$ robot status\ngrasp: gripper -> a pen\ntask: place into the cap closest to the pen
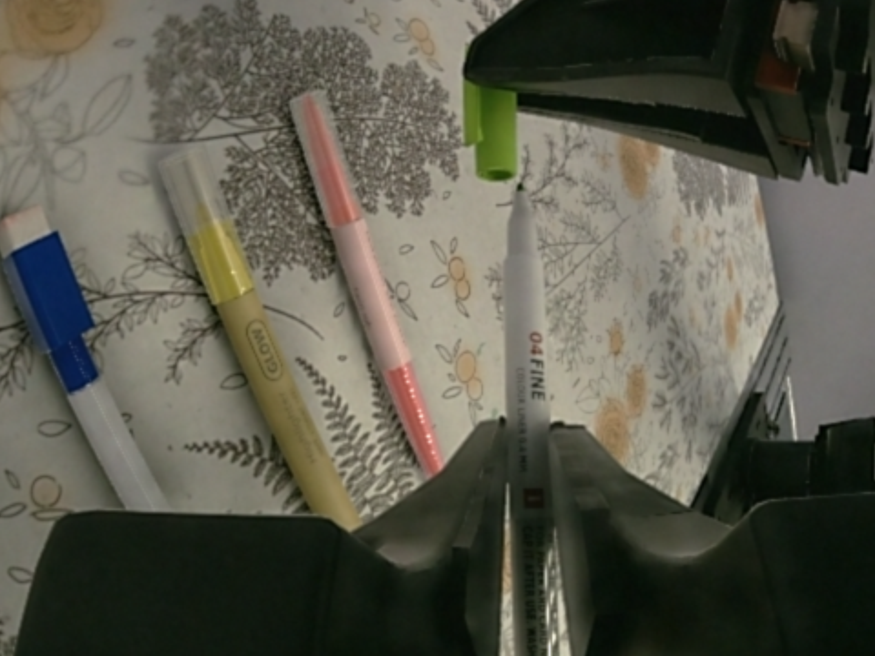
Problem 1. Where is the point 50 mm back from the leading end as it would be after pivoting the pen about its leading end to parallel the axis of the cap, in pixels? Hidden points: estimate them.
(524, 371)
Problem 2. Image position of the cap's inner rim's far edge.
(496, 180)
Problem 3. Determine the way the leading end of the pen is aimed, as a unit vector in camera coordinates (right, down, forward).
[-0.04, -0.98, 0.19]
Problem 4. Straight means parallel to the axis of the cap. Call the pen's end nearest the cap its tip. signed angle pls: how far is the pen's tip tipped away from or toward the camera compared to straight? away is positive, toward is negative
+12°
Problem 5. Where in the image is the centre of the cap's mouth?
(496, 174)
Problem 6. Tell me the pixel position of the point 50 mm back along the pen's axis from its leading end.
(526, 364)
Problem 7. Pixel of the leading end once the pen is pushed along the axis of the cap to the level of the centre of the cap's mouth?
(519, 172)
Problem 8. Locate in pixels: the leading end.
(520, 182)
